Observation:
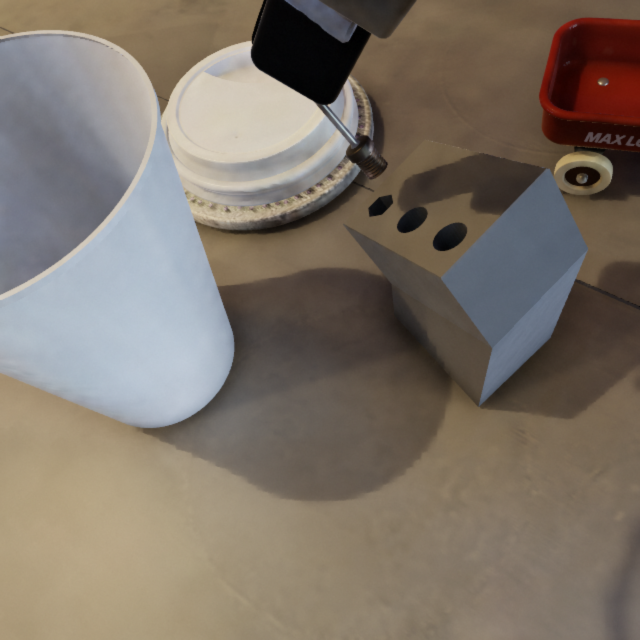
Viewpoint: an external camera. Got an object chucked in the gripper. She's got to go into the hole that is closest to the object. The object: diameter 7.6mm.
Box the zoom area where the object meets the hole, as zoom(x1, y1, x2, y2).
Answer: zoom(300, 50, 490, 240)
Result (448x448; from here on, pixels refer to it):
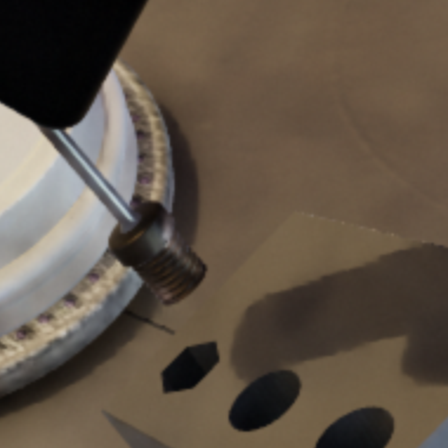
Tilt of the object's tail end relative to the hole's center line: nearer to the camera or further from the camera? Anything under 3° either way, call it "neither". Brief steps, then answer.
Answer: If it were straight, the object would be seen about 62° from end-on
It's seen about 66° from end-on
Its tail end leans 66 - 62 = 4° further from the camera, so its leading end points nearer to the camera
Answer: further
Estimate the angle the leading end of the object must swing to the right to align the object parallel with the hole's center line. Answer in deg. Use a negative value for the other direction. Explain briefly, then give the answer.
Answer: Leading end at (183, 284)
20 mm back along its center line: (71, 152)
If it were straight, that would be at (85, 146)
The difference has a component of 14.8 px to the left
At about 9.63 px/mm, that's 14.8 / 9.63 = 1.5 mm
Its tail end leans asin(1.5 / 20) = 4° that way, so its leading end points to the right
Answer: -4
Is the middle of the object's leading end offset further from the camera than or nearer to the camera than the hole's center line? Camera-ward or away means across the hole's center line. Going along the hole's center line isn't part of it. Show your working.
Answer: Leading end at (183, 284), hole at (264, 400)
Gap along the axis ≈ 16.0 mm
Pushed straight in, it lands at (252, 380)
Its miss has a component of 23.0 px further from the camera
Scale that way ≈ 4.55 px/mm
Offset = 23.0 / 4.55 = 5.1 mm
Answer: further
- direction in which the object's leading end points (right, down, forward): [0.65, 0.58, 0.50]
